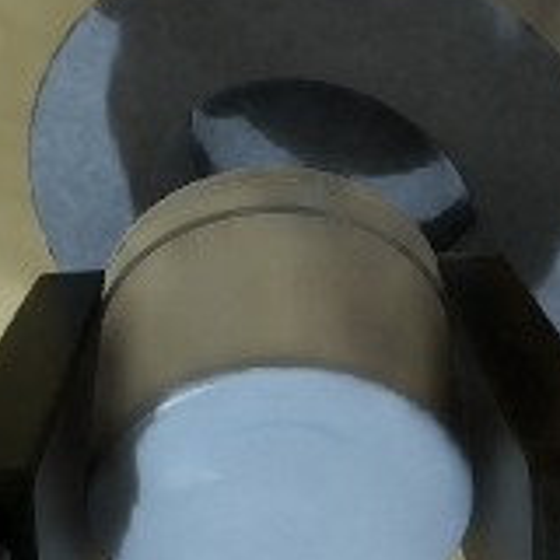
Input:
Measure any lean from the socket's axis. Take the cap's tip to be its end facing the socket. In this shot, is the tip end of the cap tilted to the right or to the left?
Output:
It's tilted to the left.

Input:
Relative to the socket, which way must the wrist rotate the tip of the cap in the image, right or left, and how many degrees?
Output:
Right, 15 degrees

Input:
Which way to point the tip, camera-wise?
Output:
Toward the camera.
